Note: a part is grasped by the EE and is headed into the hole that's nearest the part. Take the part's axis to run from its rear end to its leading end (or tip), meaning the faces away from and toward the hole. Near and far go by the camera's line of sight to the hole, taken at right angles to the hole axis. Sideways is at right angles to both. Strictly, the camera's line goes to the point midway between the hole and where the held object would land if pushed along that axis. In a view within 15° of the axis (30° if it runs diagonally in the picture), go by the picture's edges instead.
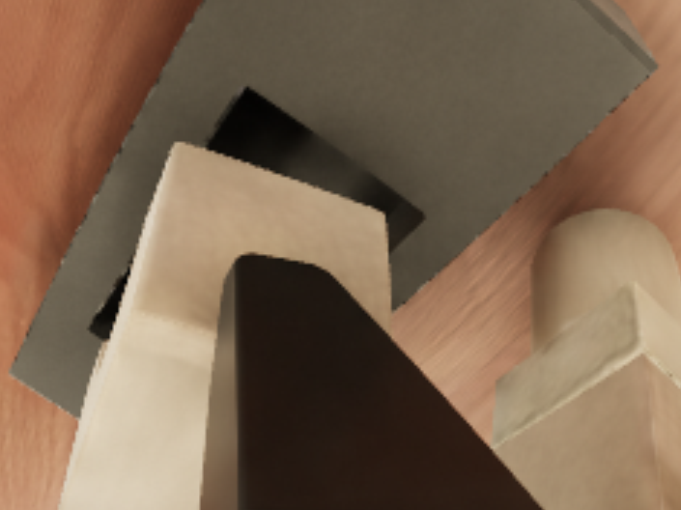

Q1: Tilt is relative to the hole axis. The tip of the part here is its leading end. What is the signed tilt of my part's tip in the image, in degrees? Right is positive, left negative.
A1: -15°

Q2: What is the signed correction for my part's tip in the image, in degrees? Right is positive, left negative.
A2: 15°

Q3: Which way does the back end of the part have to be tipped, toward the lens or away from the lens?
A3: Toward the lens

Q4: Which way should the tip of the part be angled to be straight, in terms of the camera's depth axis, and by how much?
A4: Away from the camera, 4°

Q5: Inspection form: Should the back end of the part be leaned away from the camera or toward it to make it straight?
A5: The back end should be leaned 4° toward the camera.

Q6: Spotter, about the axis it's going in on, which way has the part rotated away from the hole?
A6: Counterclockwise

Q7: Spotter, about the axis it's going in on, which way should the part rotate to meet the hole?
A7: Clockwise

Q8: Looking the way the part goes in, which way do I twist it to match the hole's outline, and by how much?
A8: Clockwise, 9°
